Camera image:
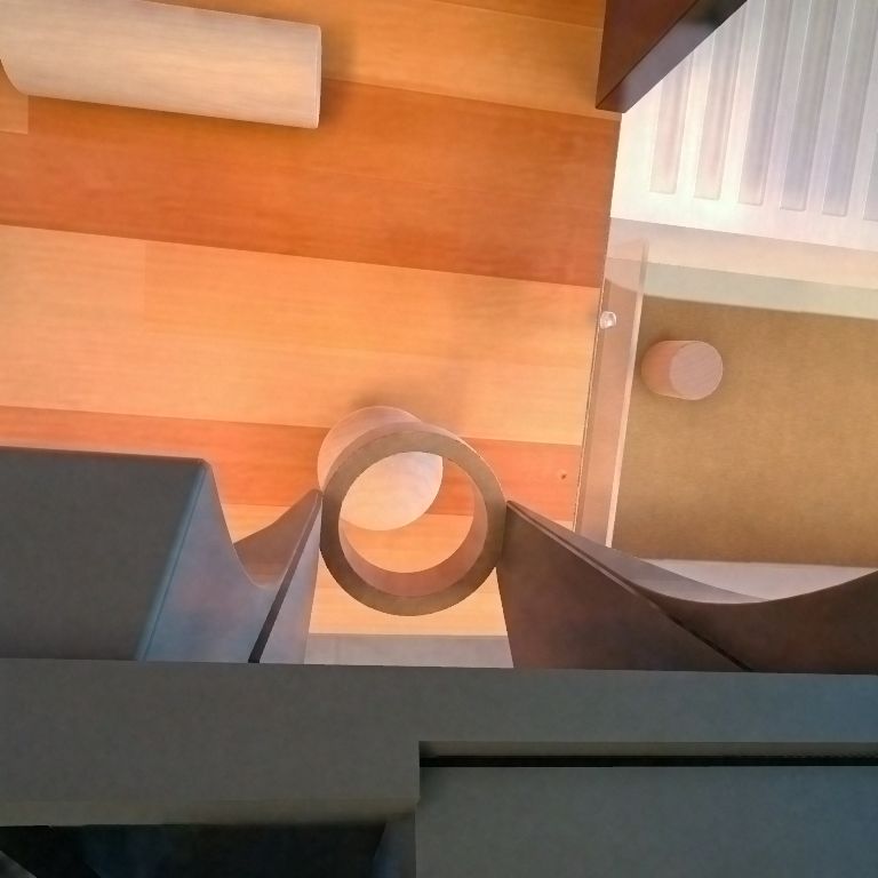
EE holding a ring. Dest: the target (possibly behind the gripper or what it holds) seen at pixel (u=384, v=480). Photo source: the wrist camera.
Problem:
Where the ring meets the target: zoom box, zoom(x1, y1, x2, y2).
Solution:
zoom(240, 390, 540, 690)
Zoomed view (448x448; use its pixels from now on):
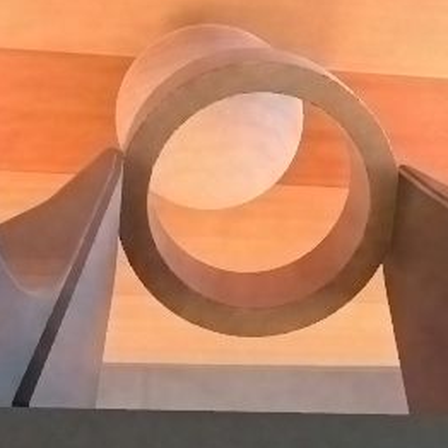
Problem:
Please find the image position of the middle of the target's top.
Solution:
(215, 135)
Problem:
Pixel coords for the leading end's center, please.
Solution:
(250, 175)
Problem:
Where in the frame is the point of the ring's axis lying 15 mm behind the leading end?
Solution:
(260, 201)
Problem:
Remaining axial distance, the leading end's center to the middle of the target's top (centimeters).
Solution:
Can't tell exactly when looking along the axis: roughly 3.10 to 5.20 cm. A side view would settle it.
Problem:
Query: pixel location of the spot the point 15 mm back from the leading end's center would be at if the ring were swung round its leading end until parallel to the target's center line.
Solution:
(261, 201)
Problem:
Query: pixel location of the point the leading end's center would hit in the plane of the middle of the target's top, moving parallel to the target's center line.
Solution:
(229, 122)
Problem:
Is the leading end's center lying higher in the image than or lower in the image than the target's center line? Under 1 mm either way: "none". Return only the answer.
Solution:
Higher
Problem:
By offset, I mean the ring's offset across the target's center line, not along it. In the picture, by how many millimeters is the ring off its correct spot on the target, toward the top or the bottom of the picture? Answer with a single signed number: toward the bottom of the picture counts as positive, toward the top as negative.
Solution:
-2.6 mm
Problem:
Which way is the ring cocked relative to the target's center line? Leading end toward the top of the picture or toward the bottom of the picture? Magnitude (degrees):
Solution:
0 deg
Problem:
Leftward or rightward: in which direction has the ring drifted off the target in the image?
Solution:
Rightward
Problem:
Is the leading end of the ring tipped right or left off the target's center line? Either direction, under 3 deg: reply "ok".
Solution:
ok
